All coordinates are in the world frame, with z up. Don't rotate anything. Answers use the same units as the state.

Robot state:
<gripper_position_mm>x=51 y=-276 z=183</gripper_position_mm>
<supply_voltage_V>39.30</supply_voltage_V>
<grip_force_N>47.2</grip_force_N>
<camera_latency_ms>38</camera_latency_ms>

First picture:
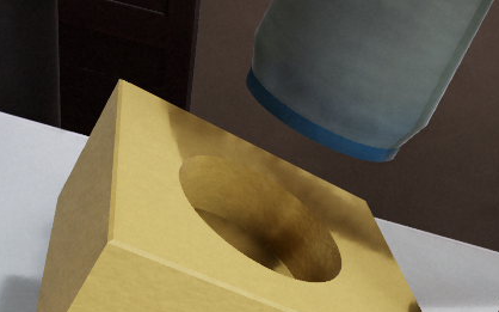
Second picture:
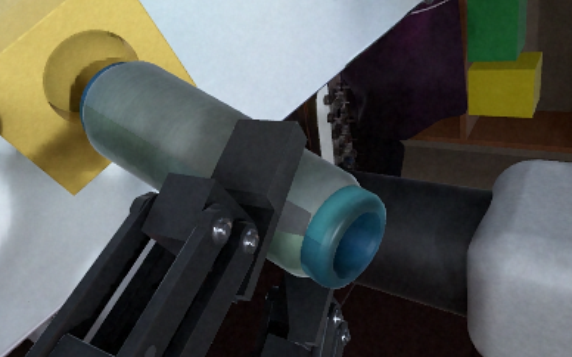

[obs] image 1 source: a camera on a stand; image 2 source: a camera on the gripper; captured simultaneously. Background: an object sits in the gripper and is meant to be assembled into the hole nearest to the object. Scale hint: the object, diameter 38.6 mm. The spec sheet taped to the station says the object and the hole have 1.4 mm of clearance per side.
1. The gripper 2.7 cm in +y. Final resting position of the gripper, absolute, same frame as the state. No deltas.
x=51 y=-249 z=183
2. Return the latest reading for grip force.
47.2 N
